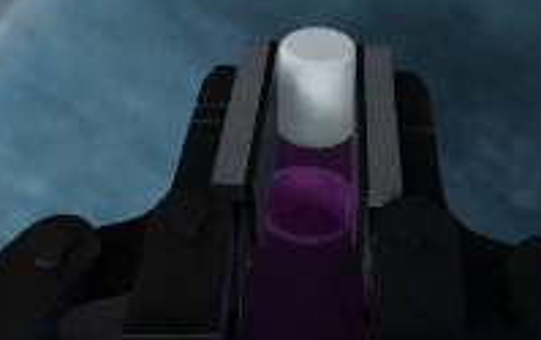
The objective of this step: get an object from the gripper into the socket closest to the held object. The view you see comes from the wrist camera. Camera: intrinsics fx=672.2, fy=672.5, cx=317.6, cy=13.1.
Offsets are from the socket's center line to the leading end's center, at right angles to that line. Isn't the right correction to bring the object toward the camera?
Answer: No

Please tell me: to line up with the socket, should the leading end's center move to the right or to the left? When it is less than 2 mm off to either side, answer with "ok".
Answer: ok

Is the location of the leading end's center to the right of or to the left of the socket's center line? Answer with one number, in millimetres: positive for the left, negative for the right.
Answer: -0.3

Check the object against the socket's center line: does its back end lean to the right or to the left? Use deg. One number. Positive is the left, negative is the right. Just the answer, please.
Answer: +2
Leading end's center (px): (315, 122)
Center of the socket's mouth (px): (307, 202)
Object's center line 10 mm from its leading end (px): (317, 82)
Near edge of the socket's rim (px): (305, 237)
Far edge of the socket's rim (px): (310, 171)
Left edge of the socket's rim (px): (263, 198)
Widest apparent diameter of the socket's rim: 89 px
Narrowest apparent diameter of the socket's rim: 66 px
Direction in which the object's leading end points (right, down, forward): [-0.04, 0.88, 0.48]
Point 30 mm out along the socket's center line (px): (316, 95)
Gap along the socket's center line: 24.9 mm
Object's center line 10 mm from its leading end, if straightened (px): (318, 82)
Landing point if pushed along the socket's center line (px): (308, 210)
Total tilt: 2°
